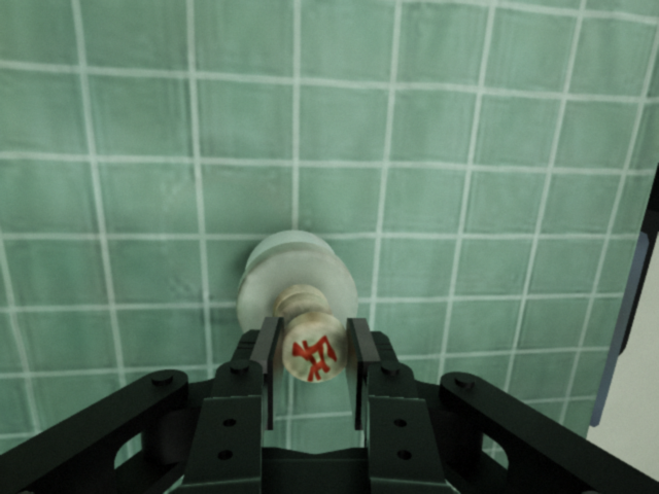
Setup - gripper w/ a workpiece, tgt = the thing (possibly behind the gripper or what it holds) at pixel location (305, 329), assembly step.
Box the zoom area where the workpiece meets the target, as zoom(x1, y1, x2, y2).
zoom(240, 270, 360, 390)
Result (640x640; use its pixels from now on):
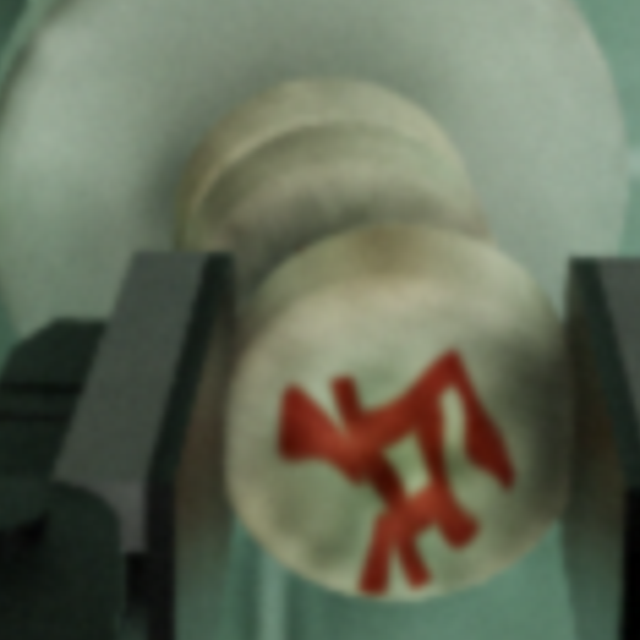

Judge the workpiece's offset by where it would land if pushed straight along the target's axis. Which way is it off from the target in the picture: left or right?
Right

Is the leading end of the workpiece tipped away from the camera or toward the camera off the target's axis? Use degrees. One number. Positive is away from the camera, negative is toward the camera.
1.2

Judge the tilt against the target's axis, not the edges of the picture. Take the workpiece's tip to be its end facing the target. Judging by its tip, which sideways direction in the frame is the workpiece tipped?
Right

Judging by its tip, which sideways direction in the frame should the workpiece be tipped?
Left
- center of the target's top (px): (347, 318)
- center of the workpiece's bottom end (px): (399, 374)
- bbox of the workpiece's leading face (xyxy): [225, 216, 573, 524]
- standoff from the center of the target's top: 11.3 mm
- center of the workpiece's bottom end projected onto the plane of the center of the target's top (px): (382, 298)
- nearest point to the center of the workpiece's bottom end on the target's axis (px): (362, 396)
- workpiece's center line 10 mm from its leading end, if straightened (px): (416, 450)
